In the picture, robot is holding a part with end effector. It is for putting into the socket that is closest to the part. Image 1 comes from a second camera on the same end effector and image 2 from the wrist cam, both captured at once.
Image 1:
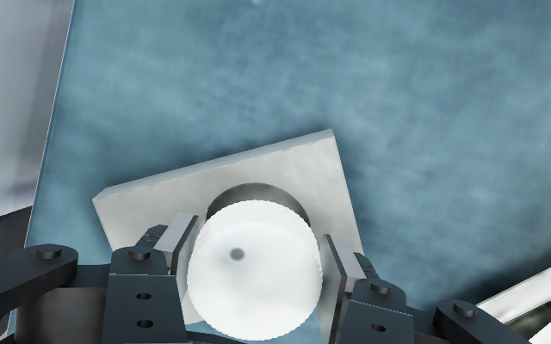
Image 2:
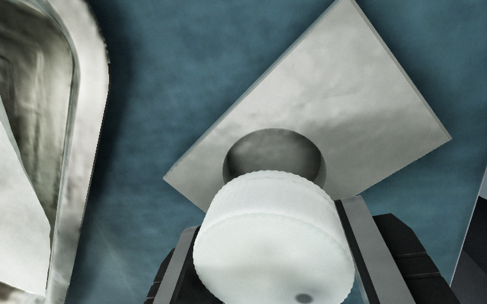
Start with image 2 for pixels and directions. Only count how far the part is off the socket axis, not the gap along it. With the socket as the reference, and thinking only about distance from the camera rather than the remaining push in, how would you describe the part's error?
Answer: Further from the camera than the target
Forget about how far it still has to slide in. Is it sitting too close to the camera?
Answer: No
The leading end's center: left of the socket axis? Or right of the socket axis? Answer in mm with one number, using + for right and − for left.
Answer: 0
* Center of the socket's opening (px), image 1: (256, 235)
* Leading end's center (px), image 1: (256, 256)
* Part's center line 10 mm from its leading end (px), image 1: (255, 272)
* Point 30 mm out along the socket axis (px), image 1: (249, 273)
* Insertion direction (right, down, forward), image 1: [0.03, -0.29, 0.96]
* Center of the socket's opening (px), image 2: (272, 176)
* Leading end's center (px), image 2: (272, 224)
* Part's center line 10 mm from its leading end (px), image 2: (270, 250)
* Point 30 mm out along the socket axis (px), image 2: (273, 233)
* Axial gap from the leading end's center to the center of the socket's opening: 23 mm
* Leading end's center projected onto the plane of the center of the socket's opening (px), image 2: (271, 182)
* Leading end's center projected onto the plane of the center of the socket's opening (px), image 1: (260, 228)
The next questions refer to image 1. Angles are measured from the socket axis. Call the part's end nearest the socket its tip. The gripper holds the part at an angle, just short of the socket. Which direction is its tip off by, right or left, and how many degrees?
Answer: Left, 2.7 degrees
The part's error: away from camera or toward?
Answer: Toward the camera.
